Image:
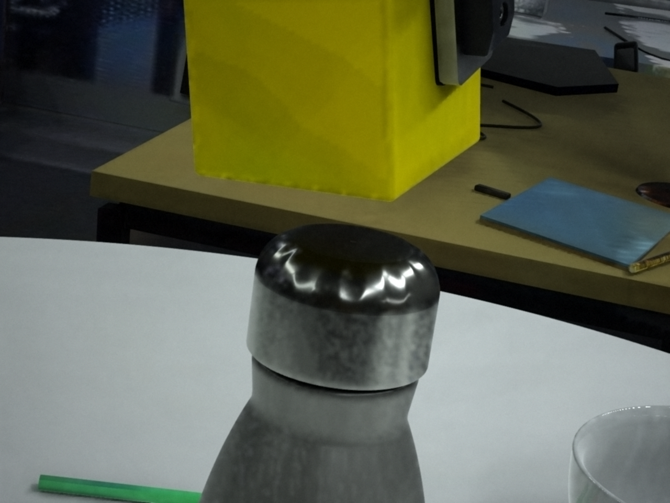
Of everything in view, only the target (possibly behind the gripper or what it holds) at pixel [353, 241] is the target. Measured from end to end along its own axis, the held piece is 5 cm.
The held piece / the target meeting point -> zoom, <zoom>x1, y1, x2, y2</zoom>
<zoom>170, 0, 540, 370</zoom>
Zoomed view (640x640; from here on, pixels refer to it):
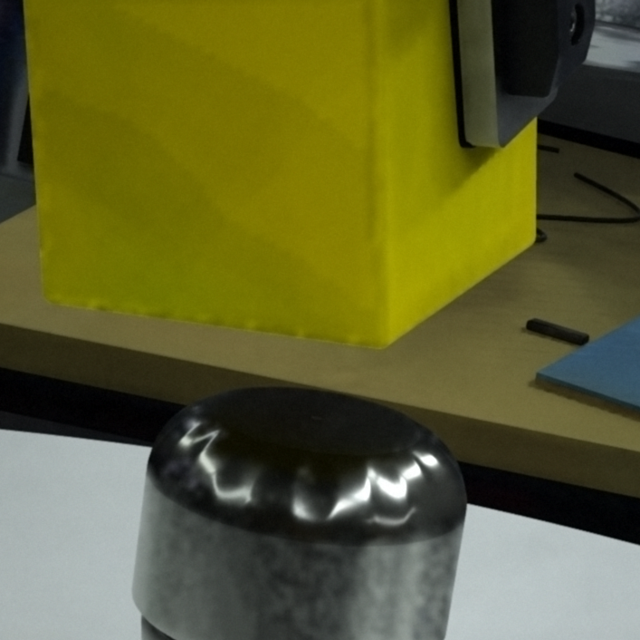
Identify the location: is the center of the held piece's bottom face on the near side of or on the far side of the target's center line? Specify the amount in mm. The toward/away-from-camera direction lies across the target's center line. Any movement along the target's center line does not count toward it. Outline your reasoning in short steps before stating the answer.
Bottom at (296, 274), target at (317, 418)
Gap along the axis ≈ 17.1 mm
Pushed straight on, it lands at (279, 396)
Its miss has a component of 15.6 px to the far side
Scale that way ≈ 2.17 px/mm
Offset = 15.6 / 2.17 = 7.2 mm
Answer: far side, 7.2 mm
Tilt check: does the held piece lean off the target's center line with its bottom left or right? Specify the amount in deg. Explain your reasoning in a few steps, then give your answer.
Bottom at (296, 274)
30 mm back along its center line: (289, 50)
If it were straight, that would be at (327, 50)
The difference has a component of 37.1 px left
At about 7.76 px/mm, that's 37.1 / 7.76 = 4.8 mm
Its top leans asin(4.8 / 30) = 9° that way, so its bottom points right
Answer: right, 9°
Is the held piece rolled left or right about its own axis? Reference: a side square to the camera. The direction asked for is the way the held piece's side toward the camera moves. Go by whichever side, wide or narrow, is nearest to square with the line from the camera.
left
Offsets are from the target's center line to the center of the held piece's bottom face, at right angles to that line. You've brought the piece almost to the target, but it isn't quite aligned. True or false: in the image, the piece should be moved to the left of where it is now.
False
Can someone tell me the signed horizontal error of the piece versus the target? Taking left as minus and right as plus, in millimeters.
-5.4 mm
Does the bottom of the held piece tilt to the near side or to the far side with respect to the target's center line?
far side
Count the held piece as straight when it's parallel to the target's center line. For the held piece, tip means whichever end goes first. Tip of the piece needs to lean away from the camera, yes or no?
No
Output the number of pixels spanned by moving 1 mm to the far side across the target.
2.2
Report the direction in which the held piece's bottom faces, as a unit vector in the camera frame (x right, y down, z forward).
[0.03, 0.93, 0.36]
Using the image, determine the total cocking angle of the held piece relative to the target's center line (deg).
10°
